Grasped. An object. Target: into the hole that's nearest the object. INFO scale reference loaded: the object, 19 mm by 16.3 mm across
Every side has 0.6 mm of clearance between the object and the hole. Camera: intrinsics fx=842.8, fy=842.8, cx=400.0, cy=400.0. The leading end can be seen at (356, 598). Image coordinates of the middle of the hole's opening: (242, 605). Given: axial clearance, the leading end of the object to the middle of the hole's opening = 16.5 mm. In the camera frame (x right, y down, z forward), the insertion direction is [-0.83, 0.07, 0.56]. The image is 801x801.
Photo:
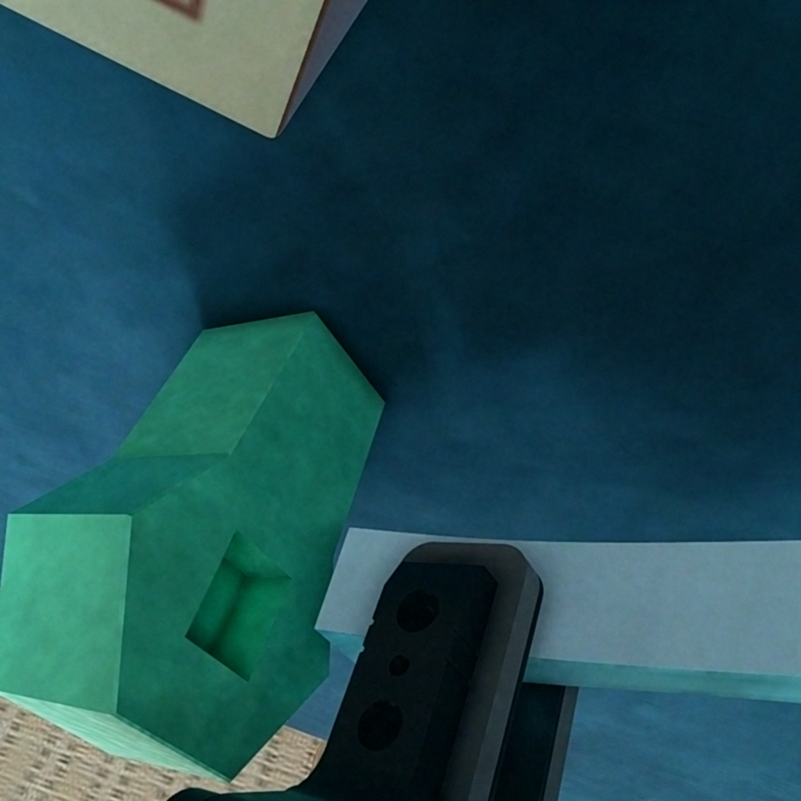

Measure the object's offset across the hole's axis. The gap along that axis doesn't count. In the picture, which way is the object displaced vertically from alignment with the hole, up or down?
Up
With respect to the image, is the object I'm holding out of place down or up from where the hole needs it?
up
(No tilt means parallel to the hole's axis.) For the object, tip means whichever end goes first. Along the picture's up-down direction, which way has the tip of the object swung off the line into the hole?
Downward
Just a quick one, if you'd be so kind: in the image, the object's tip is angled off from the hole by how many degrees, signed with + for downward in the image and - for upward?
+2°
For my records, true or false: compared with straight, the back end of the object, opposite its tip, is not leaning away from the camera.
False
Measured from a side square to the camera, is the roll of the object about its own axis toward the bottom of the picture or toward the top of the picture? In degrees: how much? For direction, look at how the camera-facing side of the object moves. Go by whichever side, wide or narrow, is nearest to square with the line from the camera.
up, 26 degrees
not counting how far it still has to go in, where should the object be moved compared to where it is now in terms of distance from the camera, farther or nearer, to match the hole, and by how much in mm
nearer, 11 mm
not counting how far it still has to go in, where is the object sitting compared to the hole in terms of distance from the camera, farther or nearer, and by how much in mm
farther, 11 mm
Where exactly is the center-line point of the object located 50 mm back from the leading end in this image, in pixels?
(641, 608)
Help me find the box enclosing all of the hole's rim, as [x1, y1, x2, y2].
[184, 529, 291, 682]
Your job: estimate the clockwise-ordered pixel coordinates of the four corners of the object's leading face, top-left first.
(349, 527), (392, 573), (363, 670), (314, 628)
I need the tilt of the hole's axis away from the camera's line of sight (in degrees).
46 degrees
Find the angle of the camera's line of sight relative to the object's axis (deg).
55 degrees
